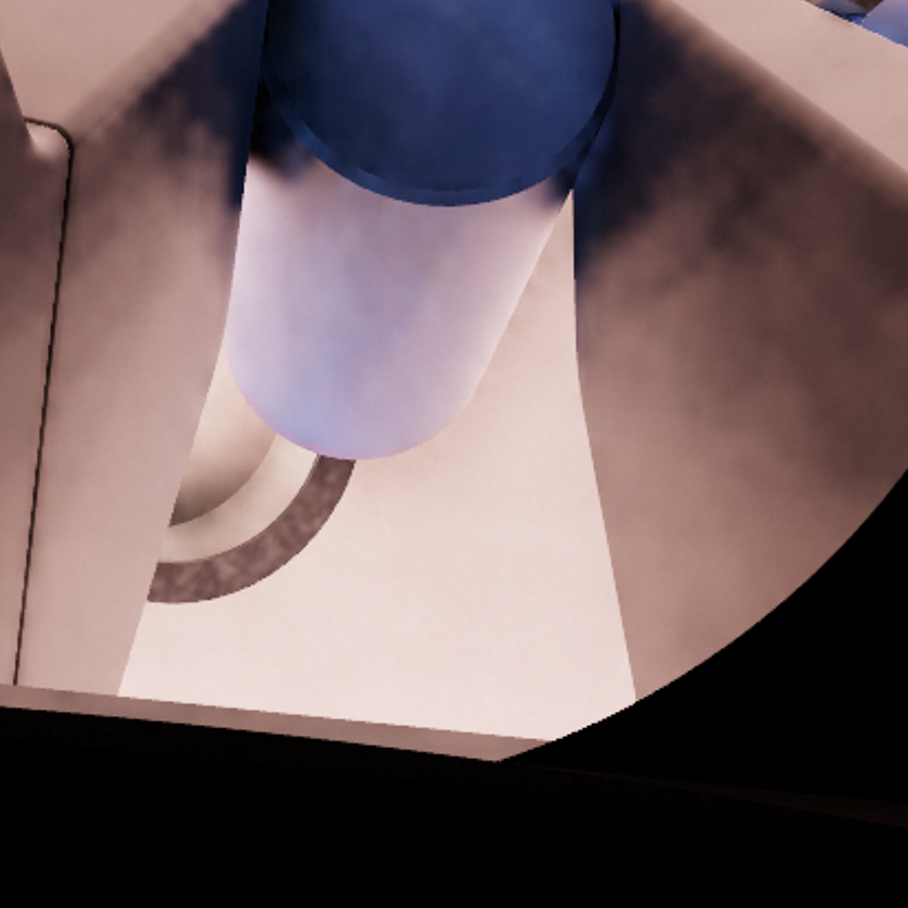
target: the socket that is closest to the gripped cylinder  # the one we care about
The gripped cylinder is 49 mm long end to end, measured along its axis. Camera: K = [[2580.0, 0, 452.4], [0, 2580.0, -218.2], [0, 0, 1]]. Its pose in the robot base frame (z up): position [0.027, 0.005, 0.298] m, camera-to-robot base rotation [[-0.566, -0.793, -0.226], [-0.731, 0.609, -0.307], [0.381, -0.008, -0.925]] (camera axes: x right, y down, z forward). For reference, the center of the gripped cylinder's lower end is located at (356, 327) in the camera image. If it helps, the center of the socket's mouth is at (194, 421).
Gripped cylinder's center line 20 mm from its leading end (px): (386, 226)
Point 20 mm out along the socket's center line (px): (302, 503)
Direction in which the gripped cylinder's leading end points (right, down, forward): [-0.11, 0.45, 0.89]
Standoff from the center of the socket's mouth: 6.6 mm
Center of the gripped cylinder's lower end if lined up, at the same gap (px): (227, 446)
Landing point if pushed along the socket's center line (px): (320, 307)
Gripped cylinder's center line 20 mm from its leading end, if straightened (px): (488, 398)

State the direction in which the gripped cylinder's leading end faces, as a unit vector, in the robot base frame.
[-0.50, 0.09, -0.86]

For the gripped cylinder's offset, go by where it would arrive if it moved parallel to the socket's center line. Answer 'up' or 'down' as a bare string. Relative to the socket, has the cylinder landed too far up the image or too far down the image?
up

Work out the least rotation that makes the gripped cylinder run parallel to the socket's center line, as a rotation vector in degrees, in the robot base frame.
[-5, -30, 0]

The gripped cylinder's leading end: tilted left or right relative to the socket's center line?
Right

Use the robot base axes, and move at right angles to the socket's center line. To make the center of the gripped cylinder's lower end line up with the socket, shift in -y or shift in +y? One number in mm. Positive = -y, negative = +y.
-10.3

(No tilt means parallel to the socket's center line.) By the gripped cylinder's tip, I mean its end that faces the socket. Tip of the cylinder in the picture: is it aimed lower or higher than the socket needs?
lower
